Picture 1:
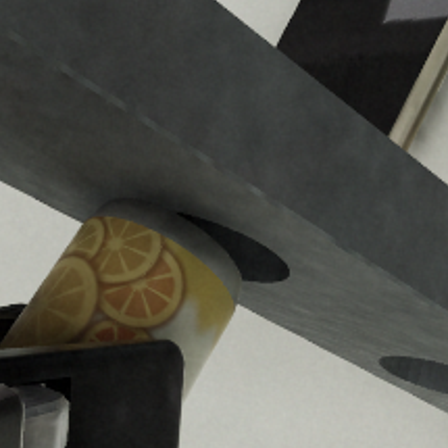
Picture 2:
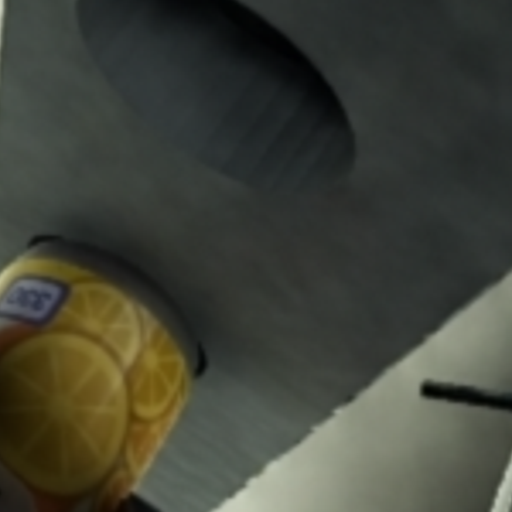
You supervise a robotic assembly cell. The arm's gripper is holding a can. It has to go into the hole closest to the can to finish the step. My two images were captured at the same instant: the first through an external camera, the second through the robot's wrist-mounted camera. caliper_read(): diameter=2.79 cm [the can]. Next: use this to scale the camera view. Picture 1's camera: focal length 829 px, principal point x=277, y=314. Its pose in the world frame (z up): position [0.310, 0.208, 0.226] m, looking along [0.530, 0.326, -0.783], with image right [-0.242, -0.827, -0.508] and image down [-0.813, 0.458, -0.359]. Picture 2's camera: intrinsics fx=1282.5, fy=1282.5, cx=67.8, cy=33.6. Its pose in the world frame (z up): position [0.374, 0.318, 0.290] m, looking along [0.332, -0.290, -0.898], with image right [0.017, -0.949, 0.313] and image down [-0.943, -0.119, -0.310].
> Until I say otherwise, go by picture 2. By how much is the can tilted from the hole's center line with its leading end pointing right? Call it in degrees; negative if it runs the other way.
-2

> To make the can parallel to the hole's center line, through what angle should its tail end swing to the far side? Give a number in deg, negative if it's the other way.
+14

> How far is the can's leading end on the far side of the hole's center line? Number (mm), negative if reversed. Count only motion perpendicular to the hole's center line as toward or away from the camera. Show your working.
Picture 2: leading end at x=107, y=314, hole at x=115, y=307
Picture 1: leading end at x=171, y=250, hole at x=207, y=248
Let g be the gap along the axis, d the offset away from picture 2's camera, and s the offset to the right in picture 2
s ≈ -0.2 mm
In picture 2 it looks 1.3 mm out along the axis: 0.95 g + 0.31 d = 1.3
In picture 1 it looks -5.4 mm across the axis (right is positive): 0.82 d + 0.58 s = -5.4
Solving: g = 3.5 mm, d = -6.4 mm
Answer: -6.4
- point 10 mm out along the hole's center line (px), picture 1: x=188, y=303
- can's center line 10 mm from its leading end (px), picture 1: x=140, y=299
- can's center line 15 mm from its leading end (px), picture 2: x=47, y=404
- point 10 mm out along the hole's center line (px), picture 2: x=71, y=367
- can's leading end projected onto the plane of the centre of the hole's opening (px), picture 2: x=122, y=293
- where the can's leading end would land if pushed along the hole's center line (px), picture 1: x=178, y=231

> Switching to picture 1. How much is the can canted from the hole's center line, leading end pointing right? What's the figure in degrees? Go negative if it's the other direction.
+11

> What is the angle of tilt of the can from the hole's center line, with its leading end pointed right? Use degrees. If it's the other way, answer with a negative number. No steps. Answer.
+11
